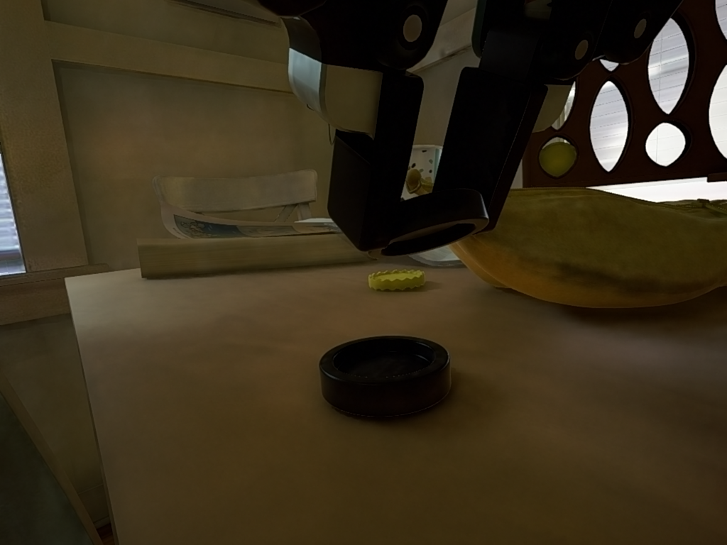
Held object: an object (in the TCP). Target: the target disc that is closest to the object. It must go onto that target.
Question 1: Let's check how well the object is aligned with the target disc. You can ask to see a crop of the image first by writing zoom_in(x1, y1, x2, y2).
zoom_in(260, 90, 580, 410)
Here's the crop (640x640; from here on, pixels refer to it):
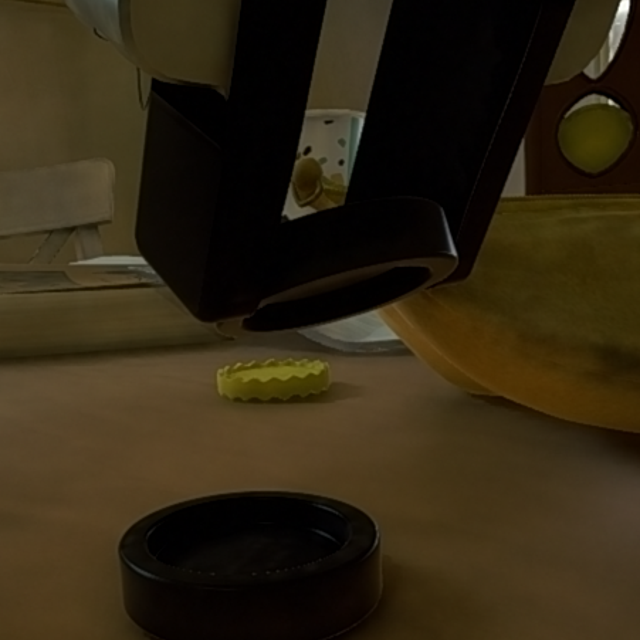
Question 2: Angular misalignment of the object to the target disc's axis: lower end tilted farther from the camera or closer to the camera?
Closer
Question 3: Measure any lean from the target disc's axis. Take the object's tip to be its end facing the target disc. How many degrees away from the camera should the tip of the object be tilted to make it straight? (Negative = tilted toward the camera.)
17°
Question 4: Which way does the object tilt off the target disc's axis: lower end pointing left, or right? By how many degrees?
11 degrees right
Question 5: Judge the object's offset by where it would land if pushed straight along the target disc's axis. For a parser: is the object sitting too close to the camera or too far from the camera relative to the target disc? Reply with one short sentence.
It is too far from the camera.
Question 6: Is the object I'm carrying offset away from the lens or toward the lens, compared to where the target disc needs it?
It's offset away from the lens.
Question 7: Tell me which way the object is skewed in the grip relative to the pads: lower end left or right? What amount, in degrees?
2 degrees left
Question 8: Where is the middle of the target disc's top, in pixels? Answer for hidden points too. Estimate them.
(247, 530)
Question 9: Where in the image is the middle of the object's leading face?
(335, 301)
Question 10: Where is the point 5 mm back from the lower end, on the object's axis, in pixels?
(325, 265)
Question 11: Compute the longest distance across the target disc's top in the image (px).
263
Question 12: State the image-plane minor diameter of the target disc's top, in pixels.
97
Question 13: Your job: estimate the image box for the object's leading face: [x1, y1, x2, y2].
[216, 256, 459, 338]
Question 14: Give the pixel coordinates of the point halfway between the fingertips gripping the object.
(305, 268)
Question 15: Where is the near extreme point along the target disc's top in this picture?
(240, 587)
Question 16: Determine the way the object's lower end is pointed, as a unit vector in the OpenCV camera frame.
[0.24, 0.96, -0.15]
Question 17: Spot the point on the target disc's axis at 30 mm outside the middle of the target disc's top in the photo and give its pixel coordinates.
(229, 282)
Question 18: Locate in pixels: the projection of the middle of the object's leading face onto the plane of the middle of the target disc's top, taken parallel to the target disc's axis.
(345, 497)
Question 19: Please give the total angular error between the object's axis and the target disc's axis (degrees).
20
